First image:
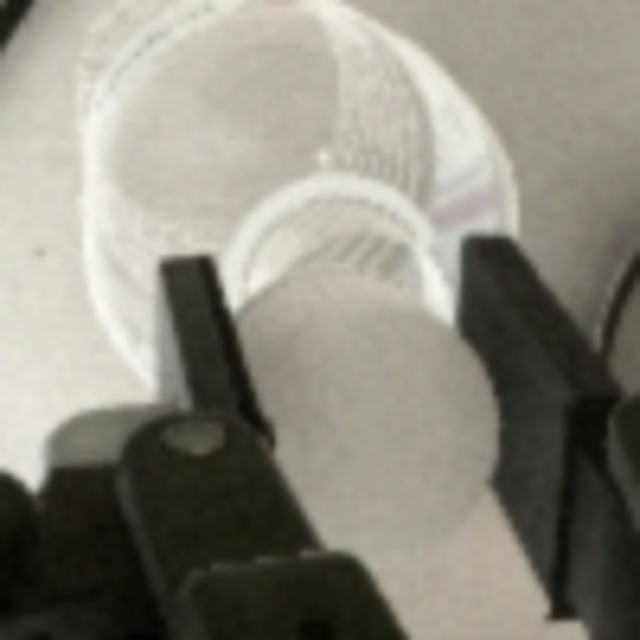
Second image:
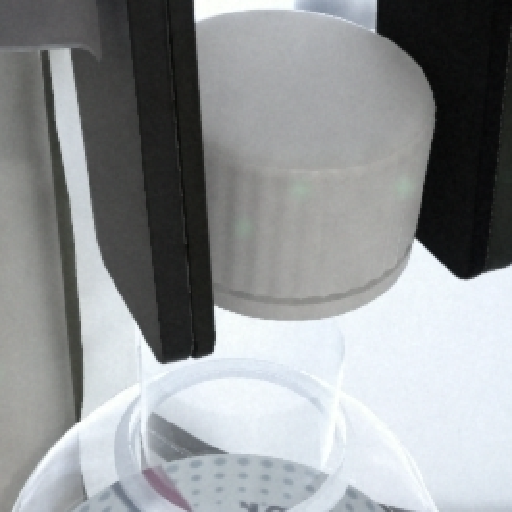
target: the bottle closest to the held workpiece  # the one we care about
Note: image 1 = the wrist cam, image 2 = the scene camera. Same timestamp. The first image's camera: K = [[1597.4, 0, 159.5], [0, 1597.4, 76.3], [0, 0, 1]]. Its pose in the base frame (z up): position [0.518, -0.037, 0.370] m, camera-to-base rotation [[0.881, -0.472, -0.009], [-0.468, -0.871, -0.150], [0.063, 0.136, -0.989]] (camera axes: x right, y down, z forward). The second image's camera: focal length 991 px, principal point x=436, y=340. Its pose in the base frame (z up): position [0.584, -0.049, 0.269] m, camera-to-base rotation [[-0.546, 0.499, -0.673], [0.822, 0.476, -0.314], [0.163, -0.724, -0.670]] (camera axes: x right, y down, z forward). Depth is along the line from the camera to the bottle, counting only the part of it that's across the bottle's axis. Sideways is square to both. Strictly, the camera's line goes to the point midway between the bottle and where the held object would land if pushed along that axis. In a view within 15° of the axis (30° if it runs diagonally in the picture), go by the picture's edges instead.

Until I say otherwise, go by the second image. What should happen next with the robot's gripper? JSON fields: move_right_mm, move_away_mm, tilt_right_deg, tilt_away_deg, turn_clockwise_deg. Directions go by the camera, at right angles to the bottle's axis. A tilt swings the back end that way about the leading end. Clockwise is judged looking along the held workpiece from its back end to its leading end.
{"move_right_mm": -3.4, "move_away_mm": -5.3, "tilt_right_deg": 0, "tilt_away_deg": 4, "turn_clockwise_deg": 0}
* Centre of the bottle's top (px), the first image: x=358, y=326
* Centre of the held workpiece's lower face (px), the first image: x=330, y=390
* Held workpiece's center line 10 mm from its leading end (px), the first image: x=350, y=416
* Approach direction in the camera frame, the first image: [-0.06, -0.14, 0.99]
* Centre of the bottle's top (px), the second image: x=244, y=340
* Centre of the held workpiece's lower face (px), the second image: x=283, y=226
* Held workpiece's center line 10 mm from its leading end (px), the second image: x=289, y=149
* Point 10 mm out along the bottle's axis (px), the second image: x=248, y=269
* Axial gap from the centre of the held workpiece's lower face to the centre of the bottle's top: 12 mm
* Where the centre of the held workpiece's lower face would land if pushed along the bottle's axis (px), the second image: x=277, y=310
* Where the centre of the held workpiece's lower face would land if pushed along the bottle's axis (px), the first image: x=313, y=356
